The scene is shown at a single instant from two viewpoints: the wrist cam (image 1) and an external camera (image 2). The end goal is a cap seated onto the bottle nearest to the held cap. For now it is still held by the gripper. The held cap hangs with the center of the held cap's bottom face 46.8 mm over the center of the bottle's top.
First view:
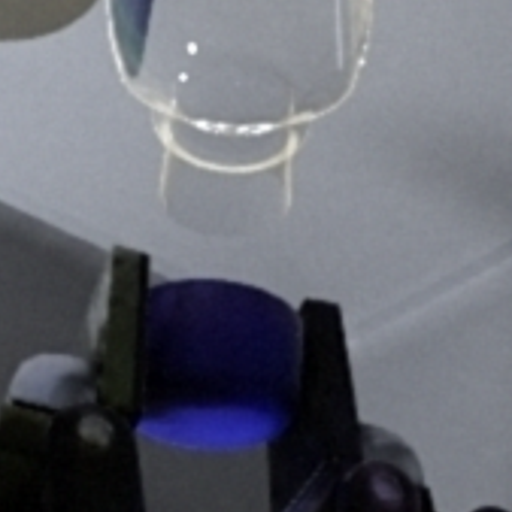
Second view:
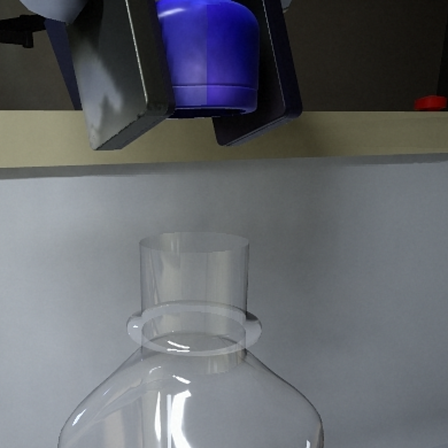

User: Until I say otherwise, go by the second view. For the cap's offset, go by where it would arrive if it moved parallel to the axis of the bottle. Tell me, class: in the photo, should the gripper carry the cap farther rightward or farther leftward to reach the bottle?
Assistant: It should carry it farther rightward.
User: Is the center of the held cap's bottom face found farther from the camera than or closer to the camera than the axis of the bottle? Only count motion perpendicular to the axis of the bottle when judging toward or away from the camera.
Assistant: farther
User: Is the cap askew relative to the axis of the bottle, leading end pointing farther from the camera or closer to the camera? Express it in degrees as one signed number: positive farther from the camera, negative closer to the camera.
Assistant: 0
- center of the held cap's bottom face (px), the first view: (213, 322)
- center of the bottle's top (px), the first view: (230, 128)
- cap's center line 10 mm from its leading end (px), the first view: (208, 373)
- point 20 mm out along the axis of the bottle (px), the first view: (223, 207)
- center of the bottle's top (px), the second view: (193, 315)
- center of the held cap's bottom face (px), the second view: (184, 114)
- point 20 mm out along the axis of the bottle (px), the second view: (193, 235)
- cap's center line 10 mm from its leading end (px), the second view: (184, 64)
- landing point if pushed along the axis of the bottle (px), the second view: (184, 313)
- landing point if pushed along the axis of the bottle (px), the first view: (231, 121)
